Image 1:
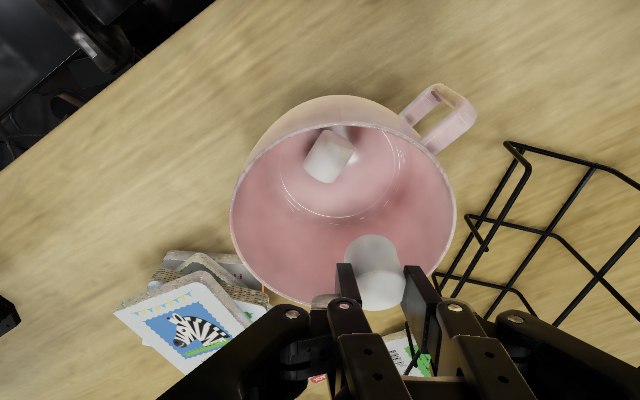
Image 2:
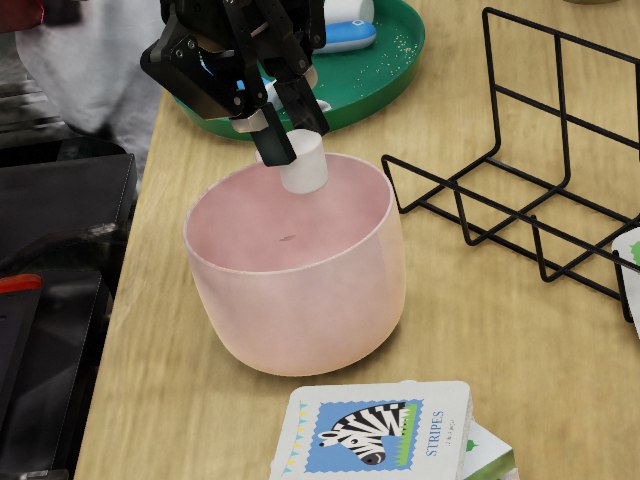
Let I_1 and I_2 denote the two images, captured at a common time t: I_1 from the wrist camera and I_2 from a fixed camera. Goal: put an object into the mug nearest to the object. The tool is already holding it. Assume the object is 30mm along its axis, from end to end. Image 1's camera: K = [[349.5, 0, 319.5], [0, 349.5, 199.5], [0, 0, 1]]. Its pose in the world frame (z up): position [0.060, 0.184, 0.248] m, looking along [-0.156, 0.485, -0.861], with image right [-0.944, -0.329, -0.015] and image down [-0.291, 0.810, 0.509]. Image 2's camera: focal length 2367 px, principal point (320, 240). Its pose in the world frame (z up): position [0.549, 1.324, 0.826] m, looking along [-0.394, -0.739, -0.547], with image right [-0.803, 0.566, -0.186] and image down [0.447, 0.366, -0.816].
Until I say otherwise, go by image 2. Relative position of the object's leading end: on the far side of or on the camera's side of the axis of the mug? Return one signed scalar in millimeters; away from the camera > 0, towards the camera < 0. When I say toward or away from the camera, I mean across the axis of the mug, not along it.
7
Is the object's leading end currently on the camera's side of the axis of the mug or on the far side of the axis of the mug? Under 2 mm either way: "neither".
Far side
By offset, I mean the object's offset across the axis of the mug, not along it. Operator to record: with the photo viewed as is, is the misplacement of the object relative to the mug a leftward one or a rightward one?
Rightward
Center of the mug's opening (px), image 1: (341, 227)
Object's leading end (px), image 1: (368, 252)
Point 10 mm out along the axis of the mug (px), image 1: (342, 238)
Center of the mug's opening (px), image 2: (289, 216)
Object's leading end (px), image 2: (305, 183)
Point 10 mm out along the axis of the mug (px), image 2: (285, 202)
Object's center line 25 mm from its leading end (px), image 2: (298, 147)
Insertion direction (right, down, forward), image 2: [0.19, 0.82, 0.55]
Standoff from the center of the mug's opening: 15 mm
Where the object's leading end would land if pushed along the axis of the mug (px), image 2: (310, 204)
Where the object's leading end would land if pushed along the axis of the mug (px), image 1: (366, 235)
